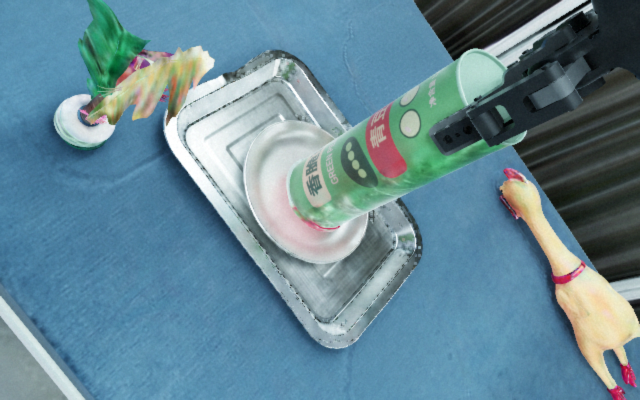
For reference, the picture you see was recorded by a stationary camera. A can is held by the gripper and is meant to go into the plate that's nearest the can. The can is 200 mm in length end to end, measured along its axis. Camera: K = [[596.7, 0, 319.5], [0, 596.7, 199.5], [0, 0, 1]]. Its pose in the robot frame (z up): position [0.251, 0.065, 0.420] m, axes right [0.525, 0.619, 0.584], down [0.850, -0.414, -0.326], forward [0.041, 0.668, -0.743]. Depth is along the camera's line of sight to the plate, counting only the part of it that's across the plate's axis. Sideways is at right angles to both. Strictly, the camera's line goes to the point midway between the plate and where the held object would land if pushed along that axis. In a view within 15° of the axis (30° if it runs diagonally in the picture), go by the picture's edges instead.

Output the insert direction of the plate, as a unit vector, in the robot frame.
[0.00, 0.00, -1.00]
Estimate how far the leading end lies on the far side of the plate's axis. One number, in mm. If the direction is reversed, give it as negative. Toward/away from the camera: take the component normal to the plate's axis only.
+0.7
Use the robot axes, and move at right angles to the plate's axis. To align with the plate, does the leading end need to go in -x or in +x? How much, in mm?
-x, 7.6 mm
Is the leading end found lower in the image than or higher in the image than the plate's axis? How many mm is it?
Lower, 7.6 mm
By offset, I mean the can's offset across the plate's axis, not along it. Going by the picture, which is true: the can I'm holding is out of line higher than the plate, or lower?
lower
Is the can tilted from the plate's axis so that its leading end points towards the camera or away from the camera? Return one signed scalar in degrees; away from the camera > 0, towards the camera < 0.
0
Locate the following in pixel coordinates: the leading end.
[317, 194]
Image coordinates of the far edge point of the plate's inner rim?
[354, 163]
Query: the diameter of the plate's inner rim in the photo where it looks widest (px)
147 px
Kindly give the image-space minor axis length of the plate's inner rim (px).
109 px
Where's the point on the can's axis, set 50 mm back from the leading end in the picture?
[352, 175]
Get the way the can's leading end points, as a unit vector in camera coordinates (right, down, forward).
[-0.59, 0.32, 0.74]
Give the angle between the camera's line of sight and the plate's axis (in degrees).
42°
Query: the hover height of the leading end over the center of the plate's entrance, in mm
3.4 mm
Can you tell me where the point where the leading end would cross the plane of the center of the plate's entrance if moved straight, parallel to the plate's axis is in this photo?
[315, 196]
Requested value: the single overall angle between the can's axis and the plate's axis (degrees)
0°
